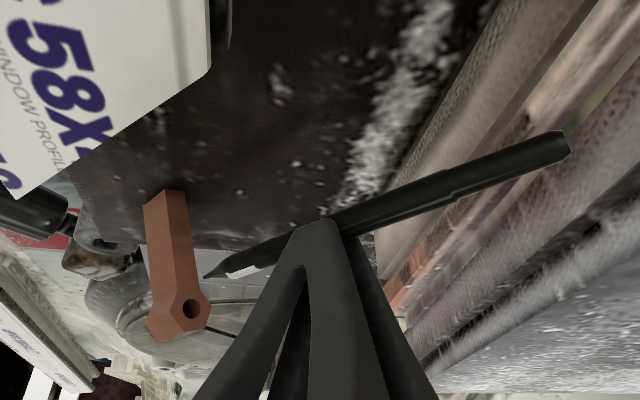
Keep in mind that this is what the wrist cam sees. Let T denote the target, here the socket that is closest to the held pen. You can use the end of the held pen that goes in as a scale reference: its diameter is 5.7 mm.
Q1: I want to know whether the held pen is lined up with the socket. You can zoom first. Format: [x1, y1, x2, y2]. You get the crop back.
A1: [150, 230, 260, 340]
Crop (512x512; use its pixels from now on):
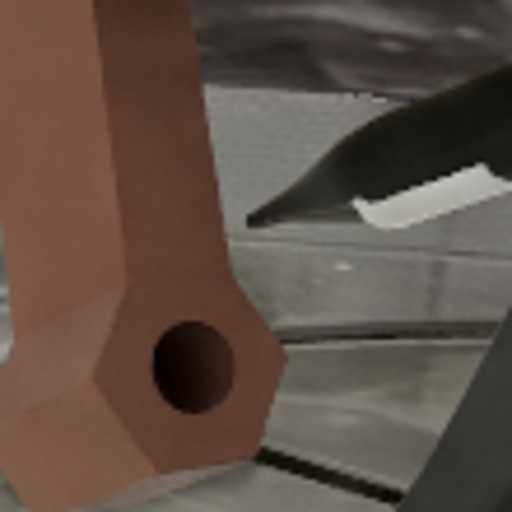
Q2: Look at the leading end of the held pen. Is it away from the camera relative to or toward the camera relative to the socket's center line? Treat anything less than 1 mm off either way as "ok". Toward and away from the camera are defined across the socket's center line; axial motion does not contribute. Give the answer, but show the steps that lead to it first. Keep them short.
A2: Leading end at [253, 221], socket at [194, 366]
Gap along the axis ≈ 11.7 mm
Pushed straight in, it lands at [180, 258]
Its miss has a component of 30.6 px away from the camera
Scale that way ≈ 10.22 px/mm
Offset = 30.6 / 10.22 = 3.0 mm
Answer: Away
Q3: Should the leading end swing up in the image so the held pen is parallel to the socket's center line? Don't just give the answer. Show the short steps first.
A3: Leading end at [253, 221]
30 mm back along its center line: [484, 134]
If it were straight, that would be at [474, 108]
The difference has a component of 27.8 px down in the image
At about 13.21 px/mm, that's 27.8 / 13.21 = 2.1 mm
Its rear end leans asin(2.1 / 30) = 4° that way, so its leading end points up in the image
Answer: No
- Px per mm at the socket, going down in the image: 11.6
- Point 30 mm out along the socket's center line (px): [401, 274]
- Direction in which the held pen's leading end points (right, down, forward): [-0.75, 0.33, 0.57]
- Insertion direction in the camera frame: [-0.72, 0.39, 0.57]
